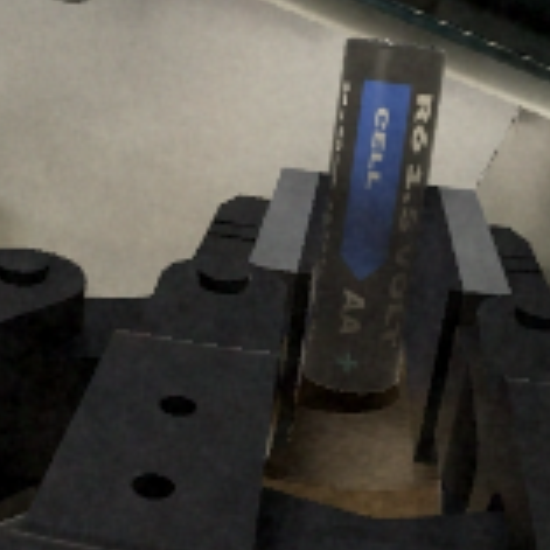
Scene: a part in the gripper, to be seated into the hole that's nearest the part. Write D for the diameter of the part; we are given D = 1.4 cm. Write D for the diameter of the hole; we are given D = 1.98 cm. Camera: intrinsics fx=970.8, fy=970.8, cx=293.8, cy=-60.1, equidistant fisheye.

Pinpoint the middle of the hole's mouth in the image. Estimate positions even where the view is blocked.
(331, 386)
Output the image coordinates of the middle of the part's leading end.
(347, 382)
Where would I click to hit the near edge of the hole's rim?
(328, 412)
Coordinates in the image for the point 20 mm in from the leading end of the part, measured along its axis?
(367, 250)
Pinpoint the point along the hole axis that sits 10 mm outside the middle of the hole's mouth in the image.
(340, 323)
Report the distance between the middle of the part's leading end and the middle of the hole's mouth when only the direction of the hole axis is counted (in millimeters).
2.1
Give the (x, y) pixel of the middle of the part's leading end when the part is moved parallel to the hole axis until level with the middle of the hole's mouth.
(346, 395)
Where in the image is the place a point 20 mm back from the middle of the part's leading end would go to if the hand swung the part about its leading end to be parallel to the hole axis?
(364, 250)
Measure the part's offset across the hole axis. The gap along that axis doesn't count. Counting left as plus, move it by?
2.2 mm
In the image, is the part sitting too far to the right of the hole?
Yes
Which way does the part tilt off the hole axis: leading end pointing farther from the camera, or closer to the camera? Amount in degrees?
1° closer
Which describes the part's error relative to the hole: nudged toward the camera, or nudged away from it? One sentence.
It's nudged toward the camera.
